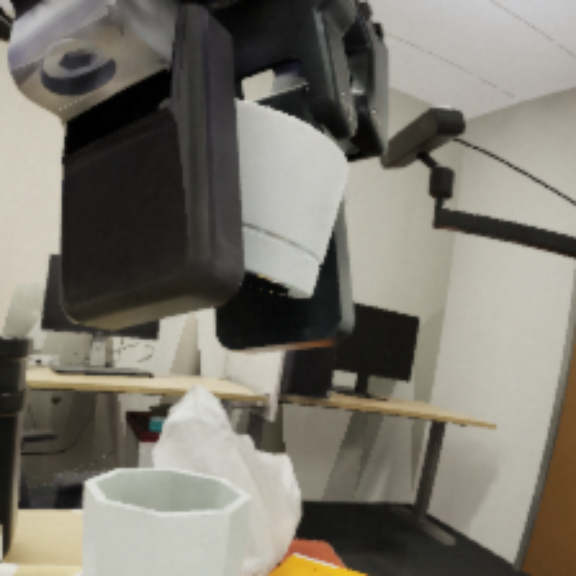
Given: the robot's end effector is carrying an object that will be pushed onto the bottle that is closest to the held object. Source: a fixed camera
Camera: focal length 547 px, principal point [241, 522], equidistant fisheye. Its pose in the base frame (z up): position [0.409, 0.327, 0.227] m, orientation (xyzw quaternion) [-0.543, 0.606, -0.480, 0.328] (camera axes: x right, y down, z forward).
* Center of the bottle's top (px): [166, 488]
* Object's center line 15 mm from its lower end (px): [237, 172]
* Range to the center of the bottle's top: 8.0 cm
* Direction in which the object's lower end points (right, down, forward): [-0.28, 0.90, 0.33]
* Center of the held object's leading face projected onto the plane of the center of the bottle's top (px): [182, 488]
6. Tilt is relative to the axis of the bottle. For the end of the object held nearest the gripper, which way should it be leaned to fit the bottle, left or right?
left
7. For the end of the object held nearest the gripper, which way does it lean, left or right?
right
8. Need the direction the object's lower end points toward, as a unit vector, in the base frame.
[0.05, 0.15, -0.99]
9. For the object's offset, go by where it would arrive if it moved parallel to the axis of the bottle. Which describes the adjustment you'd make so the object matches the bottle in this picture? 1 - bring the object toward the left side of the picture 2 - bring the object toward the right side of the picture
1
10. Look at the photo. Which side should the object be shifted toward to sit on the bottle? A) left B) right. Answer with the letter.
A
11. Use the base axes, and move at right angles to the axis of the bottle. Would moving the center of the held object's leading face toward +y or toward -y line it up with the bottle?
+y
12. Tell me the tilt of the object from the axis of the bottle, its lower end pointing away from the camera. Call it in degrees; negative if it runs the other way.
2
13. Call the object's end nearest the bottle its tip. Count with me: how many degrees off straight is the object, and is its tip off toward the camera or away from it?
2 degrees, away from the camera.
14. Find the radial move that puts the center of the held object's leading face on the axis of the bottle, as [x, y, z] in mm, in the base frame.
[-0.5, 2.3, 0.0]
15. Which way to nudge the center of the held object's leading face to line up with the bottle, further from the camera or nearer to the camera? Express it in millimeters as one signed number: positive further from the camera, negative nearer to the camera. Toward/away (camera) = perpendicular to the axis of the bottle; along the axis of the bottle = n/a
-1
